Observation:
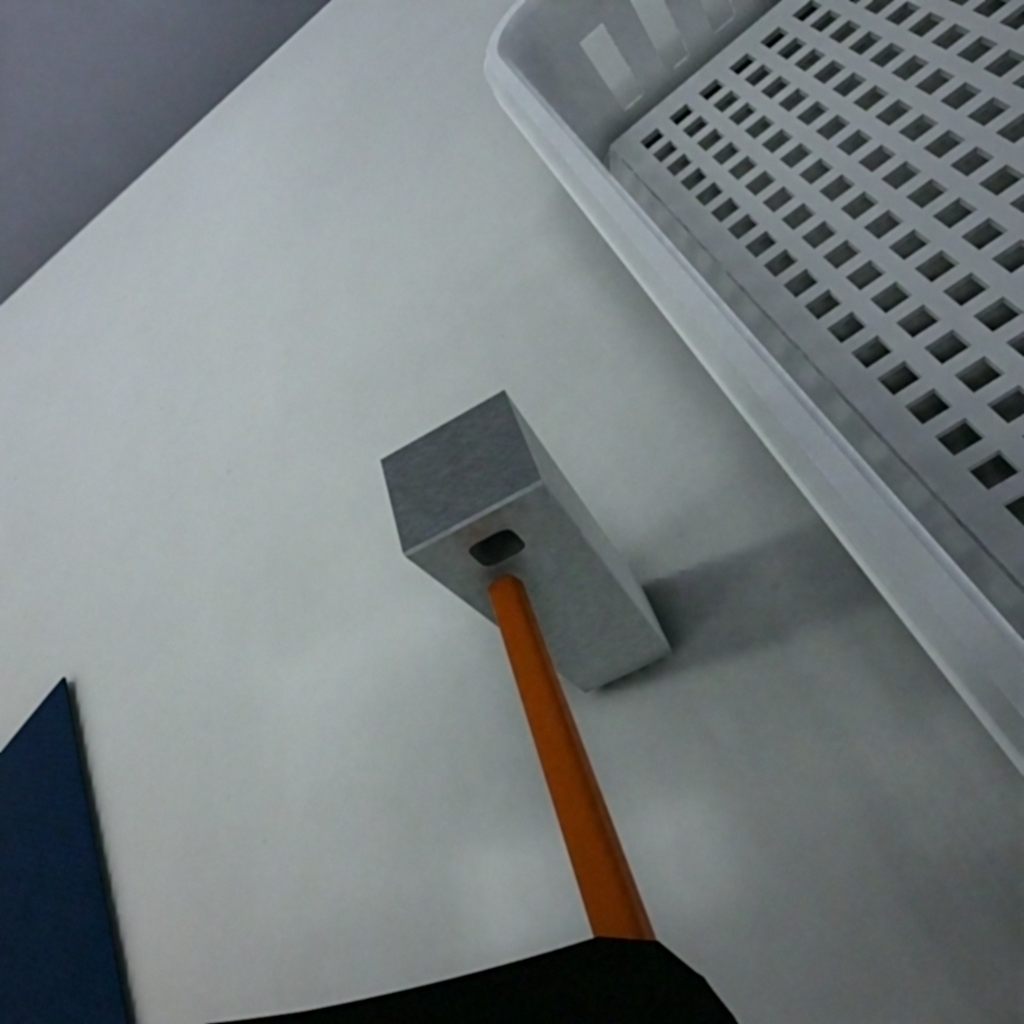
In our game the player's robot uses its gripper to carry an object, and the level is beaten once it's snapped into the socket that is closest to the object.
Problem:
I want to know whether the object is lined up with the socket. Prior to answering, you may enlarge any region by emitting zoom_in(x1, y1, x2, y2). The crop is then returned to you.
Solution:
zoom_in(260, 420, 670, 830)
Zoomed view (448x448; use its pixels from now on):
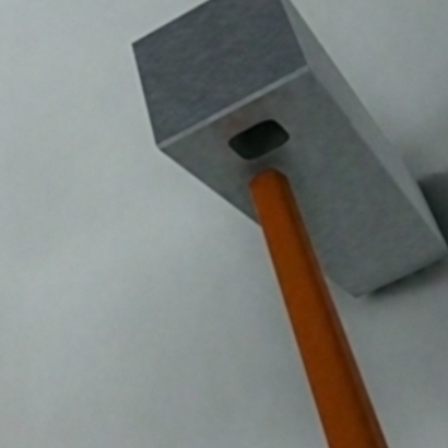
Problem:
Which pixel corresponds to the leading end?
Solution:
(266, 178)
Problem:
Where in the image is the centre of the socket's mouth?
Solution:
(259, 140)
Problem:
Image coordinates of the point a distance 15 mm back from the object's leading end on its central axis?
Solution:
(306, 295)
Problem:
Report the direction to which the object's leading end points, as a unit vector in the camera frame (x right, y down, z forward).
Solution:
[-0.29, -0.76, 0.59]
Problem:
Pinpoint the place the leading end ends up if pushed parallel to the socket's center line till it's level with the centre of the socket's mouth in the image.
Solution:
(263, 169)
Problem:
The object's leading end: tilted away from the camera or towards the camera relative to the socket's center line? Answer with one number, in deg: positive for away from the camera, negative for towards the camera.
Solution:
1
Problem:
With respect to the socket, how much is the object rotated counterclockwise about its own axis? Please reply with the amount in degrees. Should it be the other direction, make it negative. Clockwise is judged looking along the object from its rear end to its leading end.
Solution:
7
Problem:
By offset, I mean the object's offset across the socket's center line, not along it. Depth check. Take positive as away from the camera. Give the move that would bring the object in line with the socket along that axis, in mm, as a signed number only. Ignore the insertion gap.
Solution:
-6.2
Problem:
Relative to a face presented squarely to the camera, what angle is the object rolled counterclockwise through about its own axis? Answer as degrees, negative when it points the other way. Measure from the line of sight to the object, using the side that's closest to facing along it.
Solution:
23
